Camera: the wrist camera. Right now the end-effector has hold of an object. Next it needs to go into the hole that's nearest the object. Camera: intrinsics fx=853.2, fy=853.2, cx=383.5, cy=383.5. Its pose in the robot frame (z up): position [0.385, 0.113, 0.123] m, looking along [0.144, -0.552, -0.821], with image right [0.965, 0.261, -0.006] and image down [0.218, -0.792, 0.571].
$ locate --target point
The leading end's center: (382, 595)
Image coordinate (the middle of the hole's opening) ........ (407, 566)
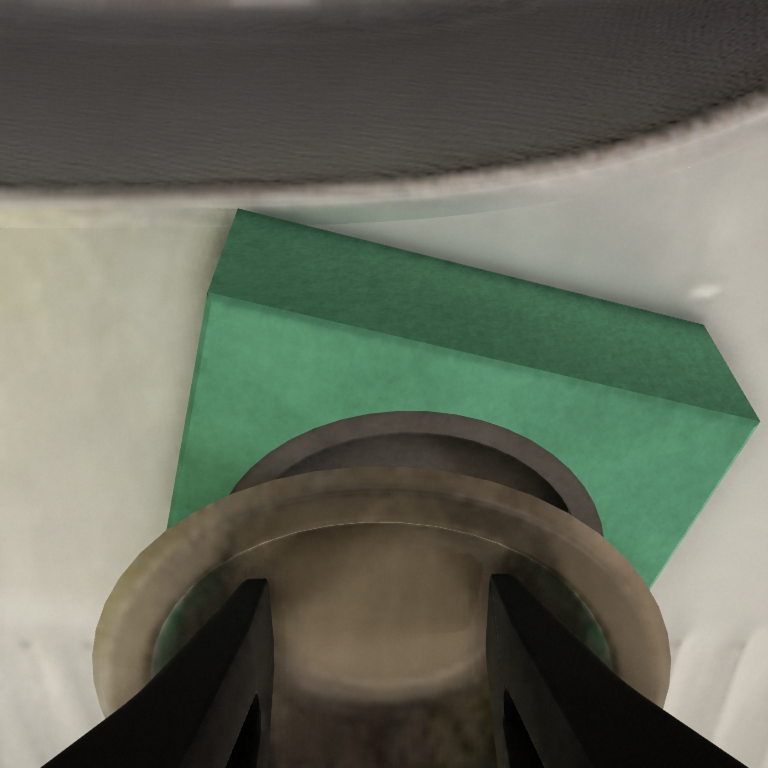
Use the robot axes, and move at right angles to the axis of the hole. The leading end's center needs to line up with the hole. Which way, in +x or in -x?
+x
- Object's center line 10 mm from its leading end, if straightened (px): (381, 655)

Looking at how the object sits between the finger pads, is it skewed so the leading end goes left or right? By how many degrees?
Right, 1°
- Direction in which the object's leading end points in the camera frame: [0.00, -0.52, 0.86]

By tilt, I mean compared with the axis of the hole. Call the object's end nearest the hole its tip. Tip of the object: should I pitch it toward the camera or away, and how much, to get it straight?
Toward, 4°

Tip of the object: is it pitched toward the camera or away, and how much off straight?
Away, 4°

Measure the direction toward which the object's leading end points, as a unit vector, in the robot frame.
[0.01, -0.06, -1.00]
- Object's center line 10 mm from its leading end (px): (381, 652)

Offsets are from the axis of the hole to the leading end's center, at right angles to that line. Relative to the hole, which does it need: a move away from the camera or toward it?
away

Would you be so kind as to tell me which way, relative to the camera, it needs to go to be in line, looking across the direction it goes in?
Away from the camera

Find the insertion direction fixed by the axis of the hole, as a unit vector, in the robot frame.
[0.00, 0.00, -1.00]
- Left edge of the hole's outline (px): (237, 567)
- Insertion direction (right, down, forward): [0.01, -0.57, 0.82]
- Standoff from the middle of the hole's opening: 15.2 mm
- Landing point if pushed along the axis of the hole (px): (382, 518)

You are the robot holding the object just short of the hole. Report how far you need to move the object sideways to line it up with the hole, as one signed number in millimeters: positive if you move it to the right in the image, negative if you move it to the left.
+3.9 mm

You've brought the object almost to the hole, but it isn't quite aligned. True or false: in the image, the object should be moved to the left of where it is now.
False
